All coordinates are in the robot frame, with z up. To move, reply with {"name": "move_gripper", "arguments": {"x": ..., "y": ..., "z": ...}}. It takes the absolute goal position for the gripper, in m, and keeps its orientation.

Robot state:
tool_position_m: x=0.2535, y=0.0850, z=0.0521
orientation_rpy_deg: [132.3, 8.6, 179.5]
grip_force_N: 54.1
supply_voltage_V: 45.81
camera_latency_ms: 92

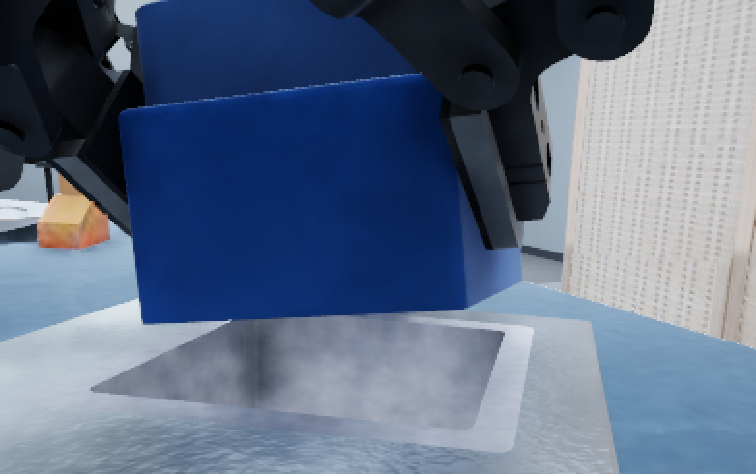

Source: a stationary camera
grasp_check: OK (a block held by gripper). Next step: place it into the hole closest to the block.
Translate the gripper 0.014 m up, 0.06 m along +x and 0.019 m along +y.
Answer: {"name": "move_gripper", "arguments": {"x": 0.3135, "y": 0.1040, "z": 0.0661}}
